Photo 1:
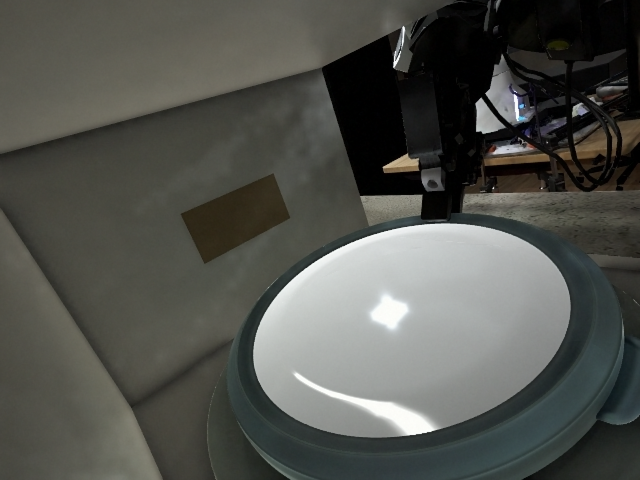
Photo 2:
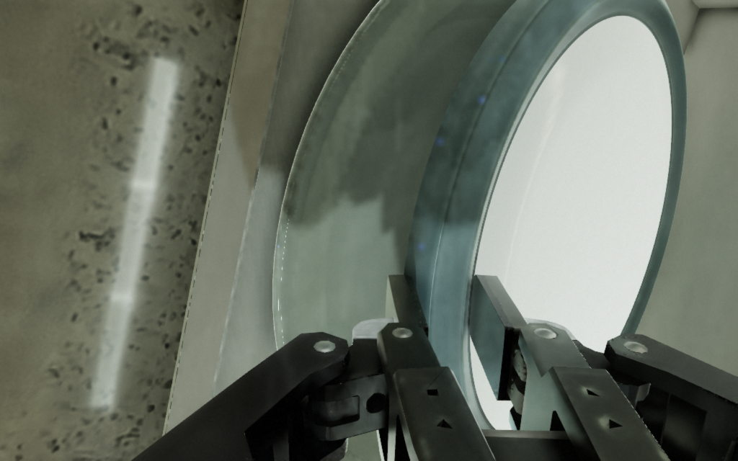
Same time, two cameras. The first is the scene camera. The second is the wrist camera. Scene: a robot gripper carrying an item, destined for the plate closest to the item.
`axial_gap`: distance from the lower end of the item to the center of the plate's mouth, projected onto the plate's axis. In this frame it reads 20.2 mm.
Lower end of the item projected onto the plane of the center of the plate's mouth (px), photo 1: (410, 341)

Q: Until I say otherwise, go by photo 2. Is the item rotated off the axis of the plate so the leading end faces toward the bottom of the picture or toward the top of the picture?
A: Down
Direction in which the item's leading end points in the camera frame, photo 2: [-0.70, -0.23, 0.68]

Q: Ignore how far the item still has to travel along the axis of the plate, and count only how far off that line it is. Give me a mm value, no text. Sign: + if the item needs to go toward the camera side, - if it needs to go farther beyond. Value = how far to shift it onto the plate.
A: 1.6

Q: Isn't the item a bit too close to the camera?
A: No
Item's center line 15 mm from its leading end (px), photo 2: (597, 230)
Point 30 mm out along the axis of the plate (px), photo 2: (576, 248)
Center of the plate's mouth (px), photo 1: (401, 335)
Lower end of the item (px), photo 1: (403, 315)
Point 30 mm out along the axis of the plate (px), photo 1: (390, 297)

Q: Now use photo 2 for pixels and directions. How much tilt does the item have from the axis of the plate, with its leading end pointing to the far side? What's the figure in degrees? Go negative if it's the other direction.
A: -4
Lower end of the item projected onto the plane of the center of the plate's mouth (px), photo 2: (527, 211)
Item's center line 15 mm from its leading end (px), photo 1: (396, 296)
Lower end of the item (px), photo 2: (565, 222)
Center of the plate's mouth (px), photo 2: (519, 229)
